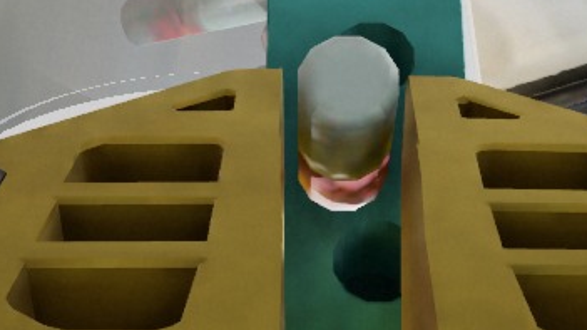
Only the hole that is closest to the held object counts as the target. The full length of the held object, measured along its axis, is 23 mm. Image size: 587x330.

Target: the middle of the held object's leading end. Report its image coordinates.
(342, 173)
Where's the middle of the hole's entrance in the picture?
(377, 260)
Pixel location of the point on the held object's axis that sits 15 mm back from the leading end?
(346, 112)
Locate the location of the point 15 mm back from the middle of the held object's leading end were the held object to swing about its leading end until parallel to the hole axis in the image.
(346, 94)
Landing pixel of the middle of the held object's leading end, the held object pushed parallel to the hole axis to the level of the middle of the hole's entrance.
(339, 218)
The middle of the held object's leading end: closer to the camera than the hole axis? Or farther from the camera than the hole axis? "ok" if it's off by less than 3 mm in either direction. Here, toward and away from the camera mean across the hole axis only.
Farther
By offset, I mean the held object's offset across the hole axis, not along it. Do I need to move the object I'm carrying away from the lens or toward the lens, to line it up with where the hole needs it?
I need to move it toward the lens.
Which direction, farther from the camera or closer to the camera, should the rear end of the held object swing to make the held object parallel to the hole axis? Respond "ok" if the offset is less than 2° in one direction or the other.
Farther
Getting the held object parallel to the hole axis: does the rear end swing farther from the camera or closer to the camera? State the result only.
Farther
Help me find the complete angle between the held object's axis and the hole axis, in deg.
7
